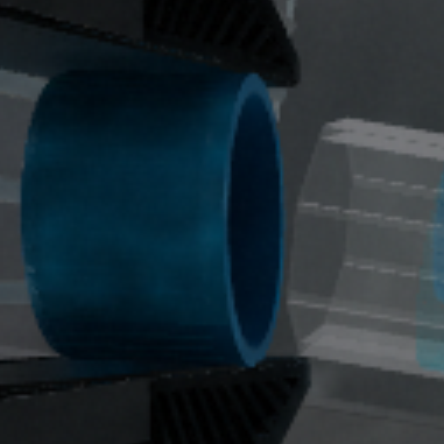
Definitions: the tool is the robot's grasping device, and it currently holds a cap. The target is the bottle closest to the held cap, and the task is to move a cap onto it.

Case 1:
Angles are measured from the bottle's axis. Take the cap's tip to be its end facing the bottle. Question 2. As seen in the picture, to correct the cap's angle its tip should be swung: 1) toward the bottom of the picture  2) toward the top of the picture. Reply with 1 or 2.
1
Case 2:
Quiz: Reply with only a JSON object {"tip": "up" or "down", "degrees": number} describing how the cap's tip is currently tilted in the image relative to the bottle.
{"tip": "up", "degrees": 8}
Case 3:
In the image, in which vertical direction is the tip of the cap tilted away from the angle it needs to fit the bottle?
Up
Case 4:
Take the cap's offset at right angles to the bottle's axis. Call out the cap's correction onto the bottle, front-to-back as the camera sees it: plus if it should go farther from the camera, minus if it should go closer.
-3 mm
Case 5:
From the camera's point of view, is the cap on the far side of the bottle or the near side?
The far side
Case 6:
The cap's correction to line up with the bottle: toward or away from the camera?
Toward
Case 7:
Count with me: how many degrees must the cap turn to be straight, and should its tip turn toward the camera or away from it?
4 degrees, toward the camera.
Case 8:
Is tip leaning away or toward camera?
away
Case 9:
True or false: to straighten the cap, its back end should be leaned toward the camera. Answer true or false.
false
